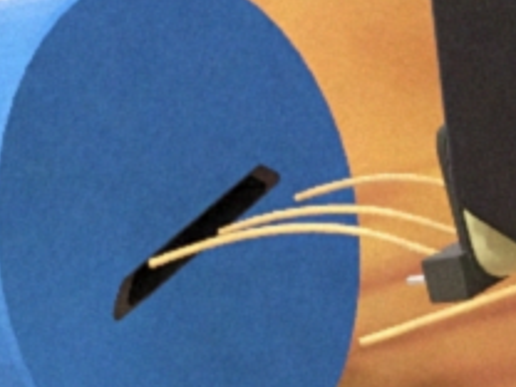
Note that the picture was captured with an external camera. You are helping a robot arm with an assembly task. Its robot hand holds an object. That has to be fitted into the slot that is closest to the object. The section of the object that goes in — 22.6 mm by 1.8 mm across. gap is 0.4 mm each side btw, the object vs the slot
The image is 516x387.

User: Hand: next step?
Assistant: Roll the object 13° counterclockwise, as seen from its back end. Then slide it straight in.
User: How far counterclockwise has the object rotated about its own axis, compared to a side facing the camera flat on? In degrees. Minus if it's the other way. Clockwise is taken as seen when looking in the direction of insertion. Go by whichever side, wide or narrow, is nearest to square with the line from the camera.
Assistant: 11
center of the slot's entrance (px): [197, 234]
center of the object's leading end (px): [226, 228]
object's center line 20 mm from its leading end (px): [398, 203]
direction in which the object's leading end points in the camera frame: [-0.78, 0.10, 0.62]
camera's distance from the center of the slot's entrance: 17.9 cm
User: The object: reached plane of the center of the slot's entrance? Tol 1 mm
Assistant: no
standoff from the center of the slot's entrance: 3.6 mm
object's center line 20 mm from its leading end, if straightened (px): [399, 209]
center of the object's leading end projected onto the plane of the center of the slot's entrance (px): [198, 231]
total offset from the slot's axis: 0.4 mm
